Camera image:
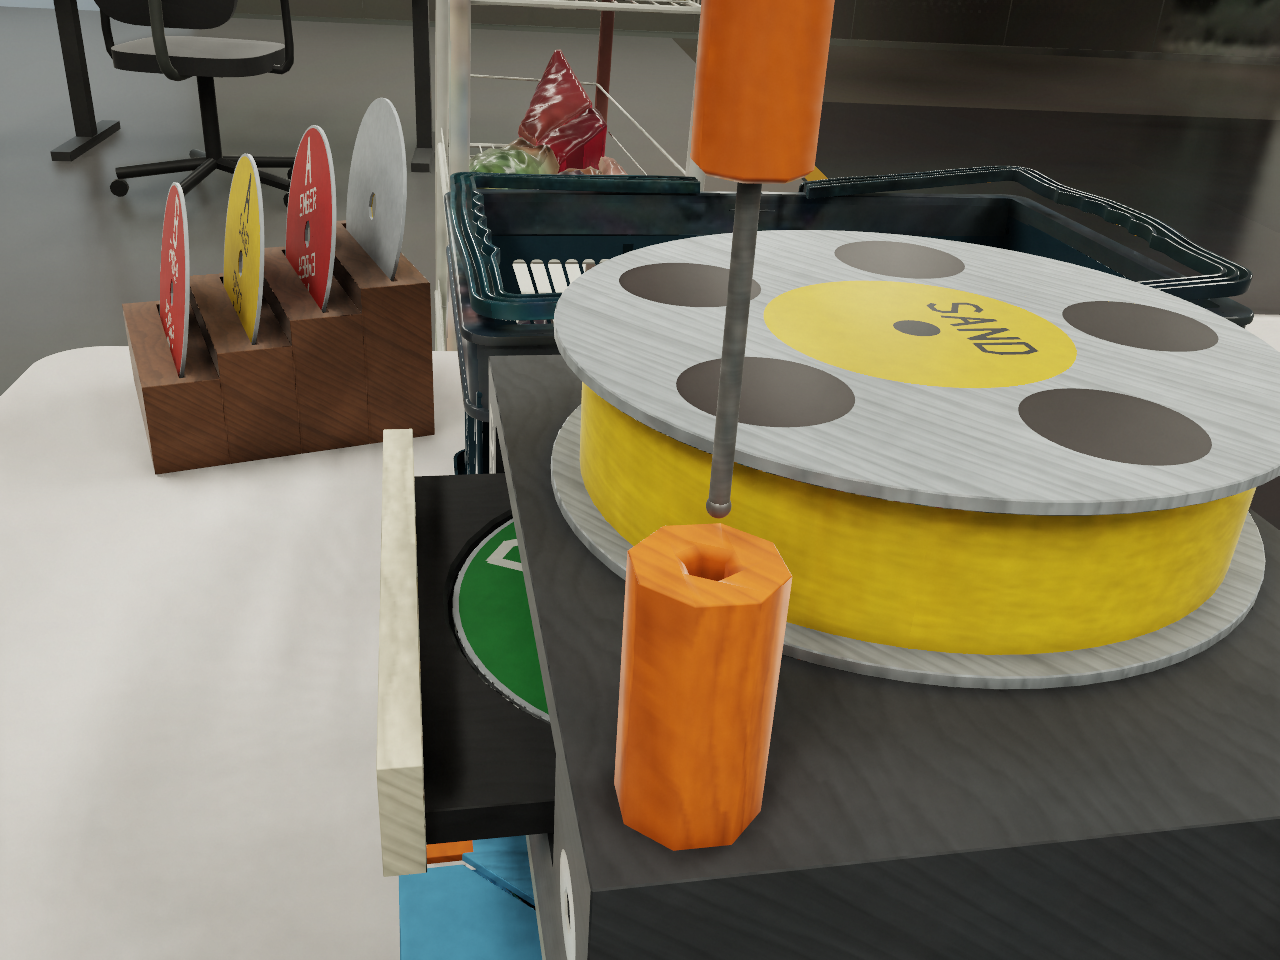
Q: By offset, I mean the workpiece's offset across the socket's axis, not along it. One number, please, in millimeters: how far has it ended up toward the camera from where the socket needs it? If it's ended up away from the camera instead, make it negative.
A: -1.4 mm
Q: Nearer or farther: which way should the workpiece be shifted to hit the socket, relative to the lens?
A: Nearer
